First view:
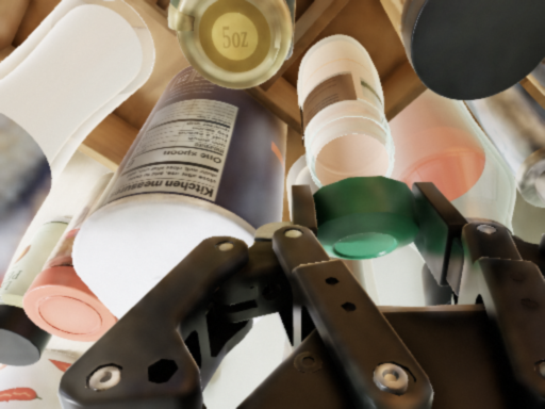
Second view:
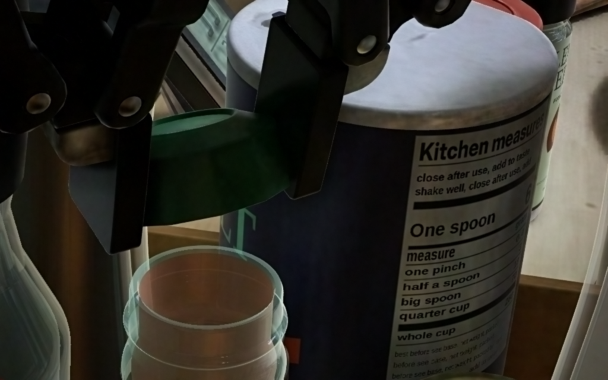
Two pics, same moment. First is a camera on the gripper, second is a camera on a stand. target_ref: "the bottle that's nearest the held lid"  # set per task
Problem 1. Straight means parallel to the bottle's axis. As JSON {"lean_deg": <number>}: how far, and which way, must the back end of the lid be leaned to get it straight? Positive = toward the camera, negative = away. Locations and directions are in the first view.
{"lean_deg": 22}
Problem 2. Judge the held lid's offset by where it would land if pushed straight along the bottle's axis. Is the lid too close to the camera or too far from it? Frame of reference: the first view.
Too far
